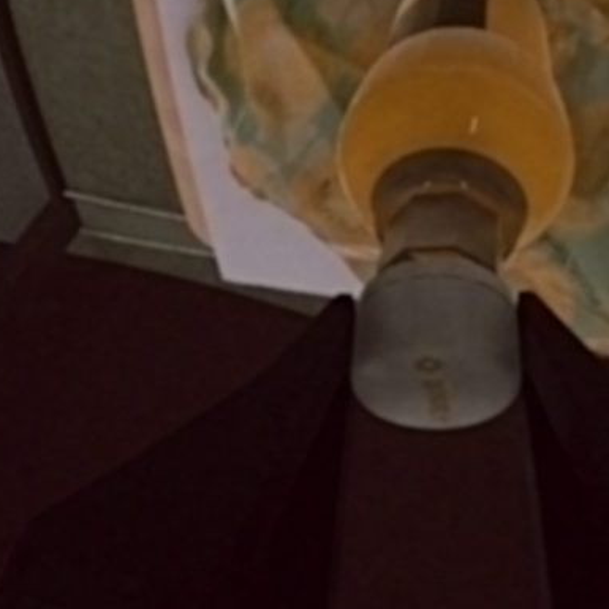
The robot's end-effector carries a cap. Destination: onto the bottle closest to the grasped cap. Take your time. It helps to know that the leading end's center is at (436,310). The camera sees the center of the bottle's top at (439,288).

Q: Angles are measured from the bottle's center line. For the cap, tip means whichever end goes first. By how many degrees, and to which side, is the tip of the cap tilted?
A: 5° to the left
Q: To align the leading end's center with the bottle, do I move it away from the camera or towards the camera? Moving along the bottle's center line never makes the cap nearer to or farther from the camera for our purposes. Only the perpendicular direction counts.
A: towards
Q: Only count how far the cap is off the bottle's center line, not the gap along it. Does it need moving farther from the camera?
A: No.
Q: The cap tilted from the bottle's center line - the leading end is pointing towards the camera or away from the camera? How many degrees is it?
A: towards, 1°
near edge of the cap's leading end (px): (443,257)
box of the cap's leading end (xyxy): [357, 257, 516, 353]
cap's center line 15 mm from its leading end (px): (436,374)
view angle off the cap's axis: 52°
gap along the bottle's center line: 4.4 mm
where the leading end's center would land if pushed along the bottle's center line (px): (438,294)
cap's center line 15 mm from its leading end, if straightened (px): (428,372)
